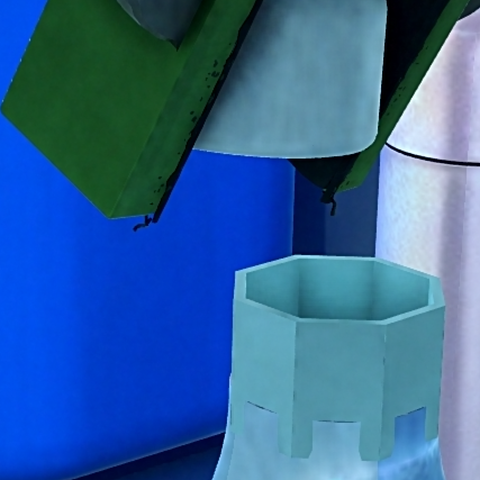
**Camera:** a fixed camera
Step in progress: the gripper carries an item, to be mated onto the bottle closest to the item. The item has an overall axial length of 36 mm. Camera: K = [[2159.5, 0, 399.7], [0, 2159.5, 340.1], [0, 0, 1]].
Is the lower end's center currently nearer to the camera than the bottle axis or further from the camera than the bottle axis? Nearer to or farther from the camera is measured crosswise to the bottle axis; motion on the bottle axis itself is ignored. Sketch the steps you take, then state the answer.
Lower end at (242, 133), bottle at (339, 287)
Gap along the axis ≈ 18.8 mm
Pushed straight on, it lands at (238, 270)
Its miss has a component of 13.2 px further from the camera
Scale that way ≈ 2.44 px/mm
Offset = 13.2 / 2.44 = 5.4 mm
So: further
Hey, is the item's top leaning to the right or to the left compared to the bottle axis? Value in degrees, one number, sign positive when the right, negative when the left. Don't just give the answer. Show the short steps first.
Lower end at (242, 133)
10 mm back along its center line: (248, 57)
If it were straight, that would be at (244, 58)
The difference has a component of 4.3 px to the right
At about 7.8 px/mm, that's 4.3 / 7.8 = 0.6 mm
Its top leans asin(0.6 / 10) = 3° that way, so its lower end points to the left
So: 3
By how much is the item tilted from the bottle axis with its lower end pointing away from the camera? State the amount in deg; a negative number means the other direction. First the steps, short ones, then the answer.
Lower end at (242, 133)
10 mm back along its center line: (248, 57)
If it were straight, that would be at (244, 58)
The difference has a component of 1.6 px further from the camera
At about 1.77 px/mm, that's 1.6 / 1.77 = 0.9 mm
Its top leans asin(0.9 / 10) = 5° that way, so its lower end points nearer to the camera
So: -5
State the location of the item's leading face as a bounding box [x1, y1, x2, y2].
[108, 108, 374, 161]
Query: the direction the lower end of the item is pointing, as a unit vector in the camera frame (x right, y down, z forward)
[-0.10, 0.96, 0.26]
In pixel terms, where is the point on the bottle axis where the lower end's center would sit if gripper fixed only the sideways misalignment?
(345, 149)
